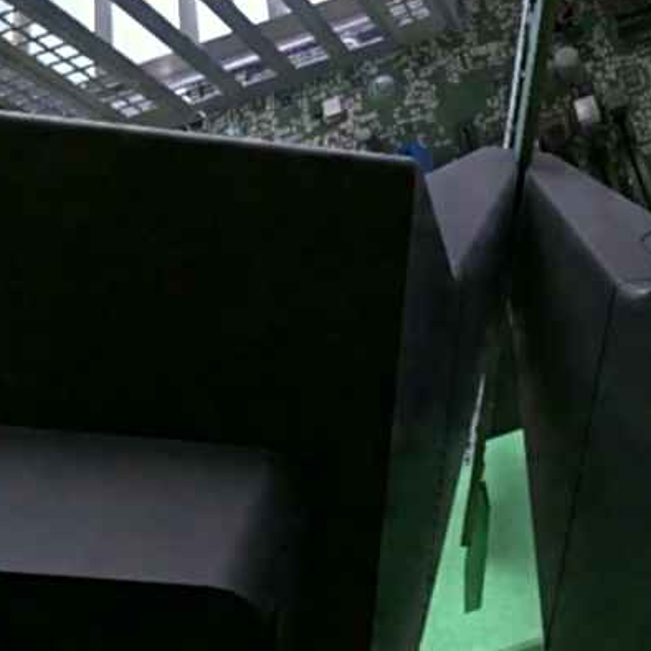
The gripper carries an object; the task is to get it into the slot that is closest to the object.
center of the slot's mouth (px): [477, 538]
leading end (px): [471, 467]
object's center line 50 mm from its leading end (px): [504, 254]
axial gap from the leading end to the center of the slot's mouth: 0.71 cm
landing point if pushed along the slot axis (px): [484, 500]
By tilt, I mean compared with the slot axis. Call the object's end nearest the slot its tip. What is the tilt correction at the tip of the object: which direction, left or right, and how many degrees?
Right, 18.6°
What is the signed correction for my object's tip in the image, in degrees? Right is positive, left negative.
18.6°
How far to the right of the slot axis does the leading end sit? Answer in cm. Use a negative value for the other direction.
0.35
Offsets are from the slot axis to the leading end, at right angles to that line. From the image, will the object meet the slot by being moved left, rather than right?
Yes
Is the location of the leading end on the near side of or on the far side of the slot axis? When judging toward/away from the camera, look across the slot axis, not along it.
far side
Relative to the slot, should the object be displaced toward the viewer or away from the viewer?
Toward the viewer
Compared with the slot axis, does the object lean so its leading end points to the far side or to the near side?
far side
